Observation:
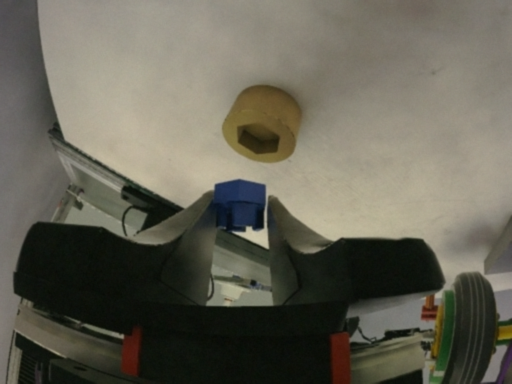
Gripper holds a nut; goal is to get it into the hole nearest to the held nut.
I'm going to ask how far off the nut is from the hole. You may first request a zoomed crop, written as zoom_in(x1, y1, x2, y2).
zoom_in(180, 80, 350, 250)
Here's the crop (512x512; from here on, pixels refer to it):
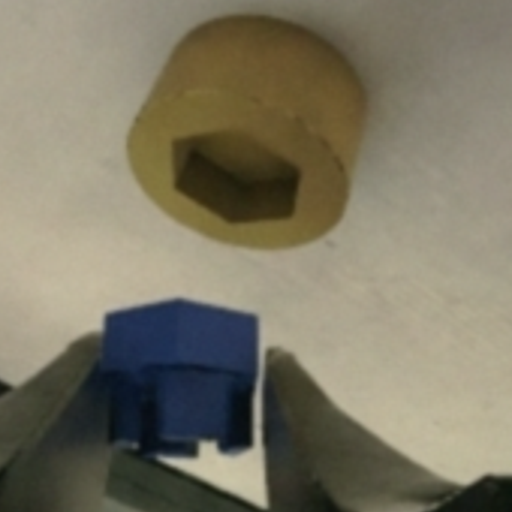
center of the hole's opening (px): (234, 179)
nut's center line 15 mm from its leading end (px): (180, 402)
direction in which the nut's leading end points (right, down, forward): [0.01, -0.95, 0.31]
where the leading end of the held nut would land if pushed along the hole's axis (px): (239, 174)
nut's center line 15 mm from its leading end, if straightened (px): (159, 394)
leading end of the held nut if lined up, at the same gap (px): (178, 331)
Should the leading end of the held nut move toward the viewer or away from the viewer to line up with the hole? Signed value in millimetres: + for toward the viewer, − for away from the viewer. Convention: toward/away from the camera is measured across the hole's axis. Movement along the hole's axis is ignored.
-2
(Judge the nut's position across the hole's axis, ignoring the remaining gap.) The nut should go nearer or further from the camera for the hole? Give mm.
Further, 2 mm.
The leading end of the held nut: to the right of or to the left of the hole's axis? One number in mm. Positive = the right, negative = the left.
+1
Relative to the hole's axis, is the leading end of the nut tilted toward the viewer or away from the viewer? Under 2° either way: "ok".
toward
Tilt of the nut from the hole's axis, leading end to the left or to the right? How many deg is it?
17° left
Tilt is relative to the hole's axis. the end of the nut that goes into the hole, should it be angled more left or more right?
right
